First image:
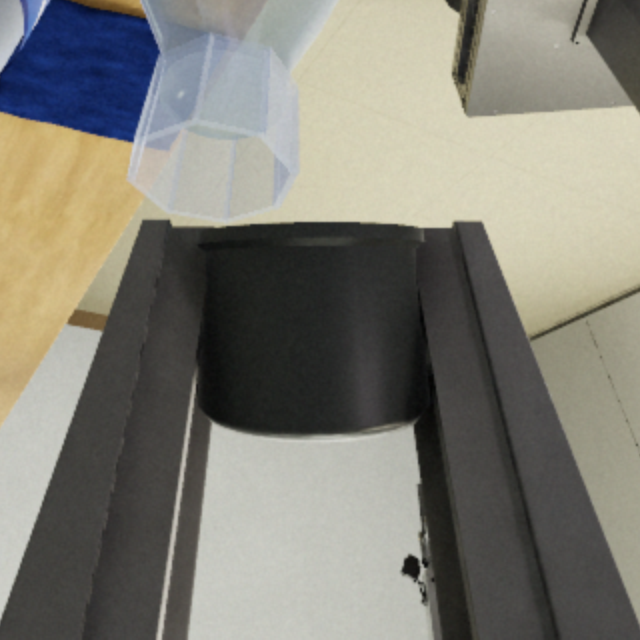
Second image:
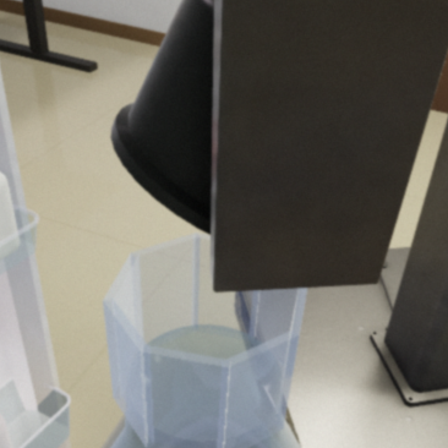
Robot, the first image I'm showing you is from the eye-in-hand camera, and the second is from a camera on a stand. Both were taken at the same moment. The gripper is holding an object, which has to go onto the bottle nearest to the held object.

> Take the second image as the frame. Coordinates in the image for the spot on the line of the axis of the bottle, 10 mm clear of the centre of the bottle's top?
[212, 237]
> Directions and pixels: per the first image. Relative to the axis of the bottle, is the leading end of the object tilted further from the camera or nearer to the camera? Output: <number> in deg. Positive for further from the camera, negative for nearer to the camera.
-25.4
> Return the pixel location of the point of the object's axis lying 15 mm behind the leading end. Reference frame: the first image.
[311, 331]
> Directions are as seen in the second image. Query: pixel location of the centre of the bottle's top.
[210, 291]
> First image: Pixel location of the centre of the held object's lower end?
[309, 233]
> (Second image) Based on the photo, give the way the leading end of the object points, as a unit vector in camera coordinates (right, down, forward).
[-0.51, 0.72, 0.47]
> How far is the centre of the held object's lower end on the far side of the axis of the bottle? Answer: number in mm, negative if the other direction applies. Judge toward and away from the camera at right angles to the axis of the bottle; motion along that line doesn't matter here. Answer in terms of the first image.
+2
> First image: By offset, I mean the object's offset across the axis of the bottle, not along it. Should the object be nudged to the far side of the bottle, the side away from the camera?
No
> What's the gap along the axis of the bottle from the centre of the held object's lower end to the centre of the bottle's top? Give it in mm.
10 mm
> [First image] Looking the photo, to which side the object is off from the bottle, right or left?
Right
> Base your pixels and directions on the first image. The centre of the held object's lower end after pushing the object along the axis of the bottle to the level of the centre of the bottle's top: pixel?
[307, 186]
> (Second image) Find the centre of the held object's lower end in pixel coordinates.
[221, 179]
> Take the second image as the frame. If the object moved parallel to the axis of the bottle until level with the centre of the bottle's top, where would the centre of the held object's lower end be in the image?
[218, 227]
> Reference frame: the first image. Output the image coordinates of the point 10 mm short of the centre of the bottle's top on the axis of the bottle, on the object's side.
[204, 227]
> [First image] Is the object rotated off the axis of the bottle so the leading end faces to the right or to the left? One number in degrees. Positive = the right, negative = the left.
-2.2
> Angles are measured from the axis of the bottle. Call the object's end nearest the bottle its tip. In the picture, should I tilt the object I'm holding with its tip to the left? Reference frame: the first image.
No
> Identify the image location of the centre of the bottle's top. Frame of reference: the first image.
[211, 177]
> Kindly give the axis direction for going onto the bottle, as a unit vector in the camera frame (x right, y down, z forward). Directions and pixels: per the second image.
[-0.10, 0.78, 0.62]
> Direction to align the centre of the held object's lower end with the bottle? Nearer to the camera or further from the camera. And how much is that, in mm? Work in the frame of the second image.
18 mm nearer
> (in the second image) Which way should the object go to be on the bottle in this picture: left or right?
left
